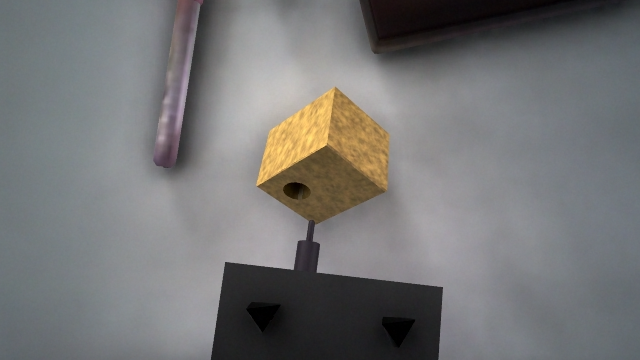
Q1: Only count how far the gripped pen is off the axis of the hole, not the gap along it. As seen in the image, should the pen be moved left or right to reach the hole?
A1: Left
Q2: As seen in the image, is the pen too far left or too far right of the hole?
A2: Too far right
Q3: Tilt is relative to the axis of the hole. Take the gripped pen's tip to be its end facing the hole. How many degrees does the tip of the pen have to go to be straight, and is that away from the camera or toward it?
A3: 19°, away from the camera
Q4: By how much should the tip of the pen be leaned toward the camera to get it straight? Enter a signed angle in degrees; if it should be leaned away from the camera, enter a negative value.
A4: -19°
